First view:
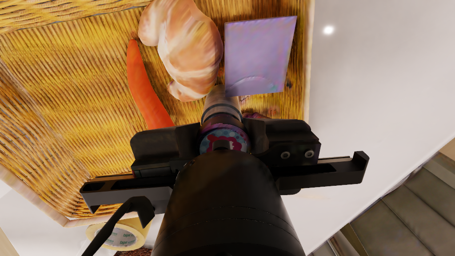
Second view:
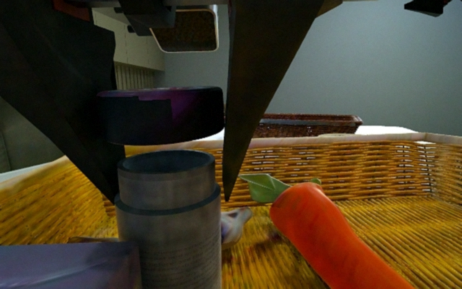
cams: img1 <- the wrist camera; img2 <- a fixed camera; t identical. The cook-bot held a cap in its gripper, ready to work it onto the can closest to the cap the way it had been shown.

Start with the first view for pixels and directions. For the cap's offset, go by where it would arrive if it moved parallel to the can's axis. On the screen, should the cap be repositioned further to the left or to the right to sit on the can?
It should be repositioned further to the left.
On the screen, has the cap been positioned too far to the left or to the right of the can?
It has been positioned too far to the right.
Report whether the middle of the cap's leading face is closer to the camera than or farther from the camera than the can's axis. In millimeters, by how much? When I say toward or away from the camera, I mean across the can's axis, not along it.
farther, 3.1 mm
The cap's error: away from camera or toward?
Away from the camera.
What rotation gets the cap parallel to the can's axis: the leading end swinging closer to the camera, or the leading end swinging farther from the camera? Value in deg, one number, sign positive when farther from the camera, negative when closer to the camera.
-5
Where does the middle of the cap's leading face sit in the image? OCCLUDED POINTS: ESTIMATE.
(222, 140)
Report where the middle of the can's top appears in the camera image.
(222, 130)
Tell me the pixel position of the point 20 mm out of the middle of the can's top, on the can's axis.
(222, 142)
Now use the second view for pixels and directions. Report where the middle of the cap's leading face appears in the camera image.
(167, 129)
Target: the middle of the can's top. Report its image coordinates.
(168, 159)
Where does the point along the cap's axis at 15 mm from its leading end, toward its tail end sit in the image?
(163, 94)
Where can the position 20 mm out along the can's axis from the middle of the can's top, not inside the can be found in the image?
(165, 112)
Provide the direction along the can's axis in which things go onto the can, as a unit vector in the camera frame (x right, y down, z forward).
[0.00, 0.98, 0.19]
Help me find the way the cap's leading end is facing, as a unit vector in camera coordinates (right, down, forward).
[0.03, 0.96, 0.28]
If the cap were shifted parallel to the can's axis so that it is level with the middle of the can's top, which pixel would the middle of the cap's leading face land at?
(169, 157)
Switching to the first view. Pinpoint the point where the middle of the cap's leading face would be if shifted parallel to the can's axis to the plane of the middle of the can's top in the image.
(222, 132)
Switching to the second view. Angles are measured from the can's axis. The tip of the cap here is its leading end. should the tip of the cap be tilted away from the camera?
no
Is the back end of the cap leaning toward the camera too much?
Yes
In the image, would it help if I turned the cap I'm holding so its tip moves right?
No
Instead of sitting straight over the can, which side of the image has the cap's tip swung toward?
Right
